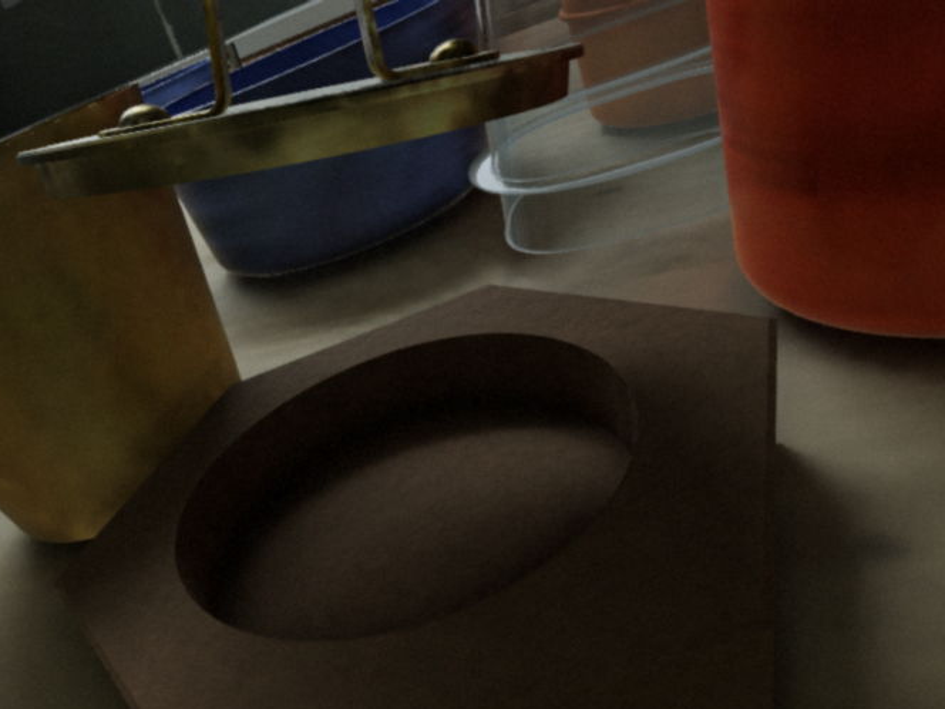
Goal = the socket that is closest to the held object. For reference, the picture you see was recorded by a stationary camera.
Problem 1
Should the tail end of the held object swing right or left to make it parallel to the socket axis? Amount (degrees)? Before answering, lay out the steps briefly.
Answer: Lower end at (309, 139)
10 mm back along its center line: (289, 28)
If it were straight, that would be at (272, 33)
The difference has a component of 18.5 px right
At about 9.96 px/mm, that's 18.5 / 9.96 = 1.9 mm
Its tail end leans asin(1.9 / 10) = 11° that way, so its lower end points left
So: Left, 11°
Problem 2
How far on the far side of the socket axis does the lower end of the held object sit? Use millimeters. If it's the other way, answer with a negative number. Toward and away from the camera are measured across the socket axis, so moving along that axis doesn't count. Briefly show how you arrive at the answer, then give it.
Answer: Lower end at (309, 139), socket at (391, 455)
Gap along the axis ≈ 34.3 mm
Pushed straight in, it lands at (402, 404)
Its miss has a component of 43.7 px to the far side
Scale that way ≈ 3.74 px/mm
Offset = 43.7 / 3.74 = 11.7 mm
So: 11.7
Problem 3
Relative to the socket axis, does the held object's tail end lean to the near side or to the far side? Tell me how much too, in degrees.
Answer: Far side, 5°
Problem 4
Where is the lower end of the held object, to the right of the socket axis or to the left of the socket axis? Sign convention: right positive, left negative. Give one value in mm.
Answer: 3.7
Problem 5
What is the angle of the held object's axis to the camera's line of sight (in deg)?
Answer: 87°
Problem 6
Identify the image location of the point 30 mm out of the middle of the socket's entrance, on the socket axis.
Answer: (299, 216)
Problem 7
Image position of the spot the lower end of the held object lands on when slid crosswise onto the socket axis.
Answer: (283, 172)
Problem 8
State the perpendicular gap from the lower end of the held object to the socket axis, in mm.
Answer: 12.3 mm
